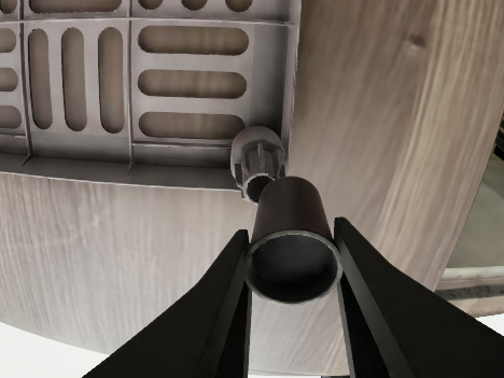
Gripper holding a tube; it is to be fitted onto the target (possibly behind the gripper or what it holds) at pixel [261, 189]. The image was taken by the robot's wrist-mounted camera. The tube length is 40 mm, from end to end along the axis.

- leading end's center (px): (289, 202)
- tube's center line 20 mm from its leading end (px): (291, 232)
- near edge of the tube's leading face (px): (284, 174)
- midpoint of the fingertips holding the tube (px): (291, 238)
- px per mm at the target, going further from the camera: 2.4
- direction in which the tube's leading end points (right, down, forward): [0.00, -0.26, 0.97]
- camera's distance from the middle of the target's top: 13.8 cm
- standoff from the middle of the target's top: 3.9 mm
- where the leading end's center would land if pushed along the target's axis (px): (288, 197)
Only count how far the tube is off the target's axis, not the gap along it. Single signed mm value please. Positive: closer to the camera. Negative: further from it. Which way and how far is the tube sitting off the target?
-5.5
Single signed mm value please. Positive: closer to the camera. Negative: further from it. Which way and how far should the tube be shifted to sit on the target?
5.5
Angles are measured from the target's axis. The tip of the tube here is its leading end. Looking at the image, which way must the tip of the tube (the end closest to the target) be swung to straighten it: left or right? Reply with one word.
left
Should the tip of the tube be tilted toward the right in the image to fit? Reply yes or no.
no
